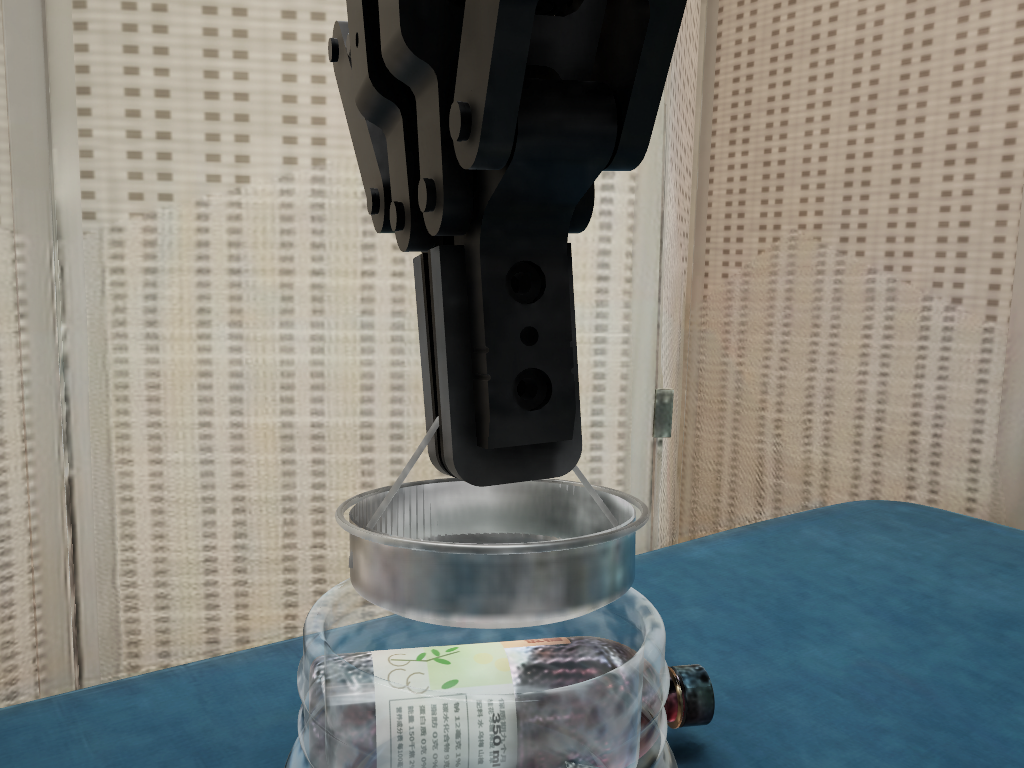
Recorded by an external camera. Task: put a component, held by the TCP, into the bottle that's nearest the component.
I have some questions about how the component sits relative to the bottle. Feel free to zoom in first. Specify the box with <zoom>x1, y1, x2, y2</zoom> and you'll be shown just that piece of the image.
<zoom>270, 228, 810, 768</zoom>
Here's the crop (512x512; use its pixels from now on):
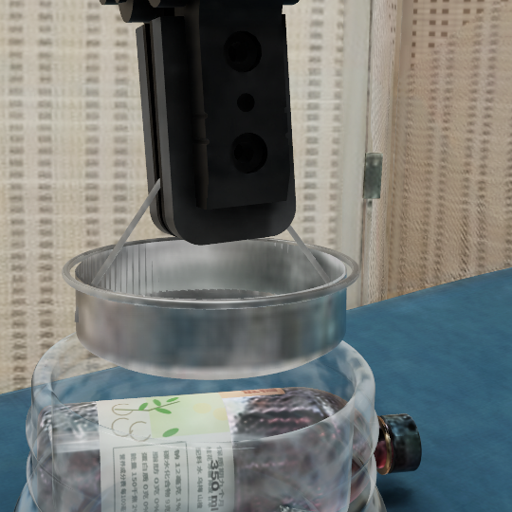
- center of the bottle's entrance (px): (204, 363)
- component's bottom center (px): (211, 339)
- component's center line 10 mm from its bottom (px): (211, 283)
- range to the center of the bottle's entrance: 14.9 cm
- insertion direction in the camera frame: [-0.02, 0.99, 0.15]
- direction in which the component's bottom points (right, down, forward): [0.00, 1.00, 0.08]
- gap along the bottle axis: 4.5 mm
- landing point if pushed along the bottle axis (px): (211, 364)
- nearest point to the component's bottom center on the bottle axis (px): (205, 338)

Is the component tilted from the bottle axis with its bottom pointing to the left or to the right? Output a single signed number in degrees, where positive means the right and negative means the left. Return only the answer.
+1

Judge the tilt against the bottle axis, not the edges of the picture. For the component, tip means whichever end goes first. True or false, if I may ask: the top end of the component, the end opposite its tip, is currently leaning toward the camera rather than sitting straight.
False

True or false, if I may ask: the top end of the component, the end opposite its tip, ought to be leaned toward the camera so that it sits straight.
True

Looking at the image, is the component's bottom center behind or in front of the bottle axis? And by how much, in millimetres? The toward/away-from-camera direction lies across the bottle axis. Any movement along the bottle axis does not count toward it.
in front, 0.4 mm
